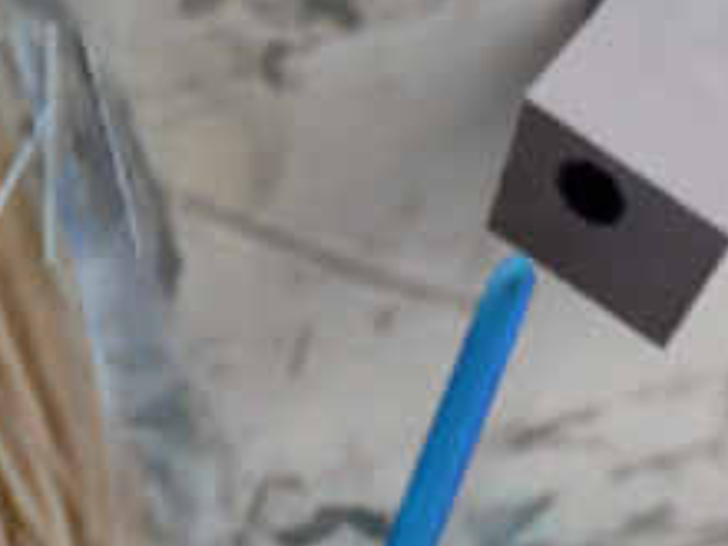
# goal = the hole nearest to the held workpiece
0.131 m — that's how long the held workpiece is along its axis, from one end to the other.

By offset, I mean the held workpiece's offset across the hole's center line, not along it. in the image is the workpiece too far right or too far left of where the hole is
too far left
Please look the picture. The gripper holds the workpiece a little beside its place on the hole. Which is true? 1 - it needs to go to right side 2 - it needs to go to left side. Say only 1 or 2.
1
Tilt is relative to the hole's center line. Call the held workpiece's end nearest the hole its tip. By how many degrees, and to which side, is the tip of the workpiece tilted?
15.7° to the left
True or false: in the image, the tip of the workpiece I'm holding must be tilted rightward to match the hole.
True
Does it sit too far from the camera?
Yes.
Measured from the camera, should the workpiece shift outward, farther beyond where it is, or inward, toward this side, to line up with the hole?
Inward
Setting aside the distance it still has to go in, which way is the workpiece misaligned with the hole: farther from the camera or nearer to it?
Farther
